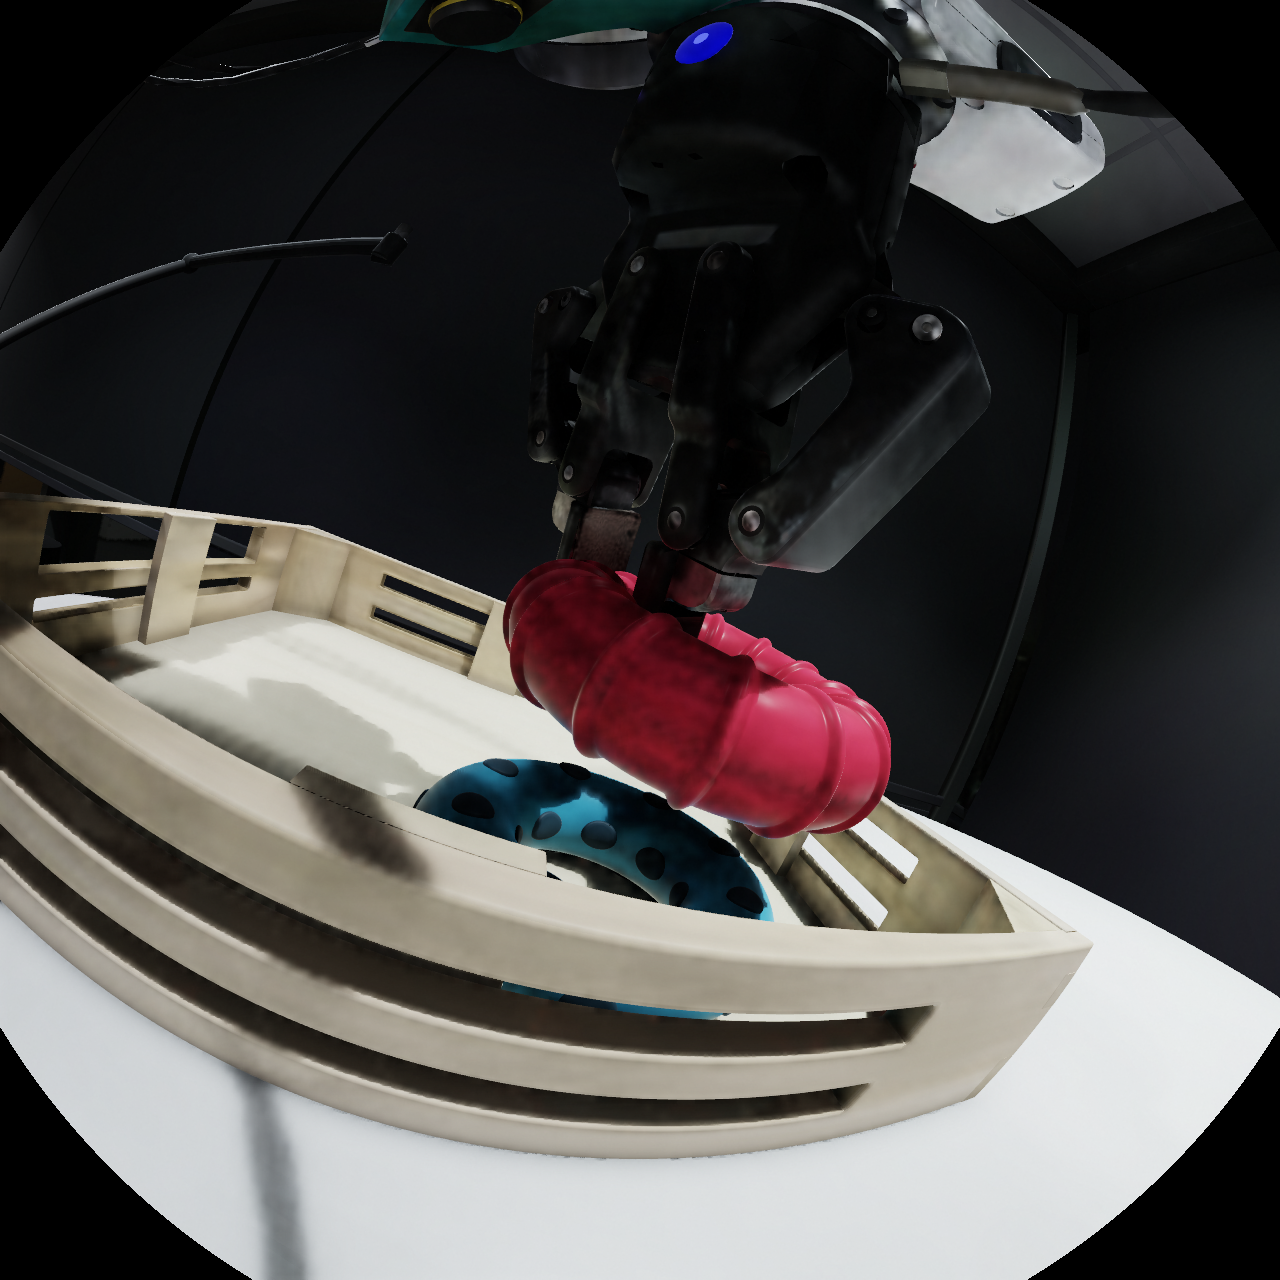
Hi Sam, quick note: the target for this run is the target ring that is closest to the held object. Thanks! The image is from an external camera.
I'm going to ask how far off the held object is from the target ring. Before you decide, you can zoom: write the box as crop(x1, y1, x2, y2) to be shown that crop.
crop(360, 420, 960, 1020)
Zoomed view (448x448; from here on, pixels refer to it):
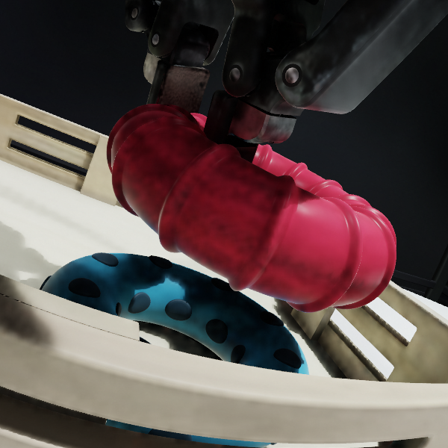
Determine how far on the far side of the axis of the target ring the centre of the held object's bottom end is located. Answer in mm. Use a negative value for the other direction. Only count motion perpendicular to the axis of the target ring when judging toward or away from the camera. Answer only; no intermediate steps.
3.6
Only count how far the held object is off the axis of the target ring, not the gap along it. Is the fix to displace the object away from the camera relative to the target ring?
No
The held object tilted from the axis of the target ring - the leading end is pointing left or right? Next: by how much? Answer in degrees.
Left, 4 deg
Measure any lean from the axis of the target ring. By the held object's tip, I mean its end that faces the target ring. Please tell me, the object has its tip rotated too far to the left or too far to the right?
Too far to the left.
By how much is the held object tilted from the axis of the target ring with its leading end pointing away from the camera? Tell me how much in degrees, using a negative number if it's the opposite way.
5
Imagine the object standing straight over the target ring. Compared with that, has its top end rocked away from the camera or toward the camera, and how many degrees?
Toward the camera, 5 degrees.
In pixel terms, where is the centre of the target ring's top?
(191, 305)
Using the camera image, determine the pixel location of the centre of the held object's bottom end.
(235, 236)
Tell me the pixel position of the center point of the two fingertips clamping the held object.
(180, 173)
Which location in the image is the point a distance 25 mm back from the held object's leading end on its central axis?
(271, 167)
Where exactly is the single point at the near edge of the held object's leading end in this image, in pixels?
(214, 287)
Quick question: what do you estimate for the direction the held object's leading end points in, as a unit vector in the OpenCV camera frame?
[-0.43, 0.89, 0.17]
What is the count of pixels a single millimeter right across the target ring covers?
3.0
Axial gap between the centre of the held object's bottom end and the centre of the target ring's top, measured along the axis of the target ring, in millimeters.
26.9 mm
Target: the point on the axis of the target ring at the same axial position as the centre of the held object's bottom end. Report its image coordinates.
(223, 233)
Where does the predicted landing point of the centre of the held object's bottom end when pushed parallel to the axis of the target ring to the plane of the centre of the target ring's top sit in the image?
(204, 306)
